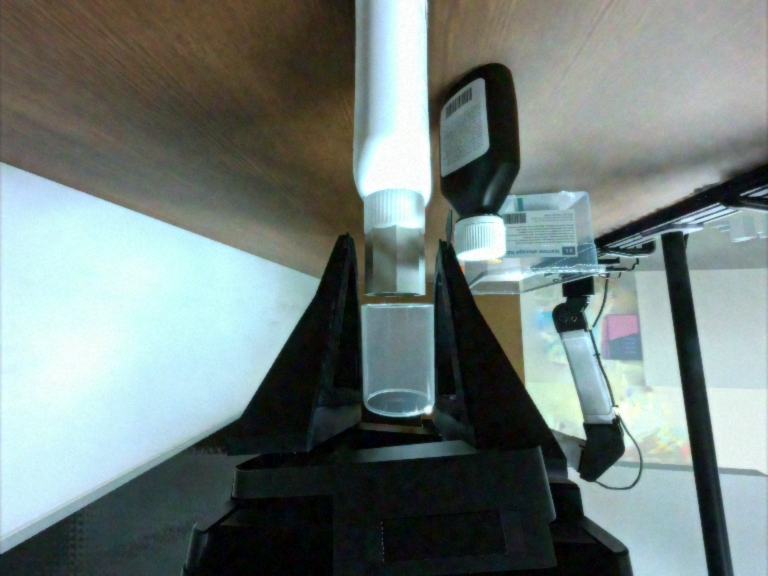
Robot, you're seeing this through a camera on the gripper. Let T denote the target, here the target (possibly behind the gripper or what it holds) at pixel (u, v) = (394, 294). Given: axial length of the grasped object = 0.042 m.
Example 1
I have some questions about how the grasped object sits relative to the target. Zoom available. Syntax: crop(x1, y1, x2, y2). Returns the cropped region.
crop(320, 250, 510, 440)
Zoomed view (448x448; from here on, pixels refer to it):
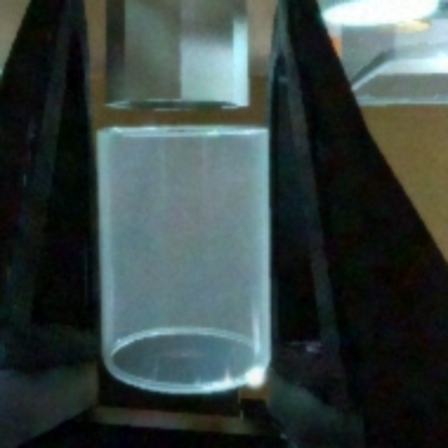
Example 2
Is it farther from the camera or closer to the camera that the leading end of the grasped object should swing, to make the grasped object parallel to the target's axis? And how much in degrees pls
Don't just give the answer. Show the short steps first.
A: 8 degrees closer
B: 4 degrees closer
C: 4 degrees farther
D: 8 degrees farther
Leading end at (182, 128)
30 mm back along its center line: (184, 294)
If it were straight, that would be at (183, 297)
The difference has a component of 2.4 px farther from the camera
At about 1.16 px/mm, that's 2.4 / 1.16 = 2.1 mm
Its rear end leans asin(2.1 / 30) = 4° that way, so its leading end points closer to the camera
Final answer: C
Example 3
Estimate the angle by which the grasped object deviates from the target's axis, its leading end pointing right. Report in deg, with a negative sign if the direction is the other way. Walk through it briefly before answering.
Leading end at (182, 128)
30 mm back along its center line: (184, 294)
If it were straight, that would be at (183, 297)
The difference has a component of 1.8 px right
At about 5.58 px/mm, that's 1.8 / 5.58 = 0.3 mm
Its rear end leans asin(0.3 / 30) = 1° that way, so its leading end points left
Final answer: -1
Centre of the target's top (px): (176, 105)
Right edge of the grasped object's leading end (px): (267, 126)
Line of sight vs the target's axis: 86 degrees
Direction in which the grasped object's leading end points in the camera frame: [-0.02, -1.00, 0.03]
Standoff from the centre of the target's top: 4.0 mm
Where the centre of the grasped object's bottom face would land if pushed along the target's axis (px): (181, 105)
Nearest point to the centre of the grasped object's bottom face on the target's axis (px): (176, 127)
